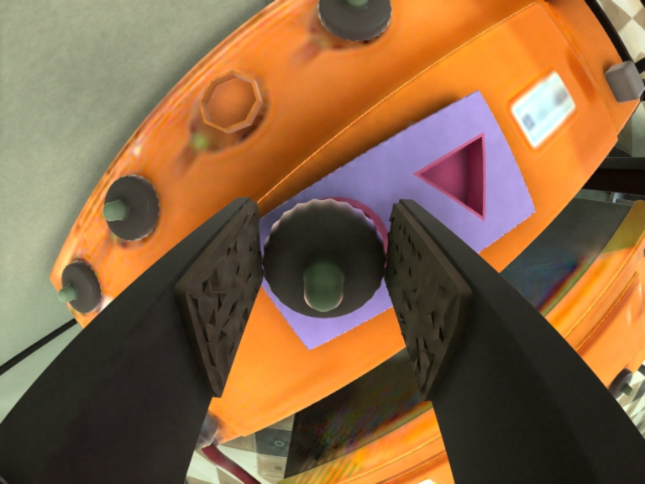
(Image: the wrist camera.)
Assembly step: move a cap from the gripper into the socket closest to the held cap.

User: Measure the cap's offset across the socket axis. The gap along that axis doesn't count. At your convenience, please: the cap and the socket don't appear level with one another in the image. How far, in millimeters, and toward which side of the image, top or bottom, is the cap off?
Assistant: Toward the top, 4.9 mm
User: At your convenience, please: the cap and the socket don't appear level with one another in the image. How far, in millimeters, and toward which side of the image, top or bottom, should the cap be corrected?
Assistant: Toward the bottom, 4.9 mm
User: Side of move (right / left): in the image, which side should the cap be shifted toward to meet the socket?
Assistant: Right
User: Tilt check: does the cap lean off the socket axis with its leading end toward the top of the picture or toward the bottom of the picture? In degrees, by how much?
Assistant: up, 11 deg
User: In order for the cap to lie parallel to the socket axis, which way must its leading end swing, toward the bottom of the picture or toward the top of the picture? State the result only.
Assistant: down
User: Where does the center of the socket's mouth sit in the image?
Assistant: (335, 252)
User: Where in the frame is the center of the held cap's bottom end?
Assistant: (324, 255)
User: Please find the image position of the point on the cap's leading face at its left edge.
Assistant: (266, 254)
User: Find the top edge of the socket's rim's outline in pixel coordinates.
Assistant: (336, 202)
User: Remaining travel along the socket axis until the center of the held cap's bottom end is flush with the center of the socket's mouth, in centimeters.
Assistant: Unclear from nearly end-on: roughly 2.00 to 3.20 cm. A look from the side would settle it.
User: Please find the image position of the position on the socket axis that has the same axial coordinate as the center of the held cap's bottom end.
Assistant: (336, 270)
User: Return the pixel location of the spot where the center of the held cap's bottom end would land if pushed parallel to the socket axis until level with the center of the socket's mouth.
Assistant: (326, 240)
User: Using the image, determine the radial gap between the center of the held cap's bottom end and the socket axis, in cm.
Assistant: 0.61 cm
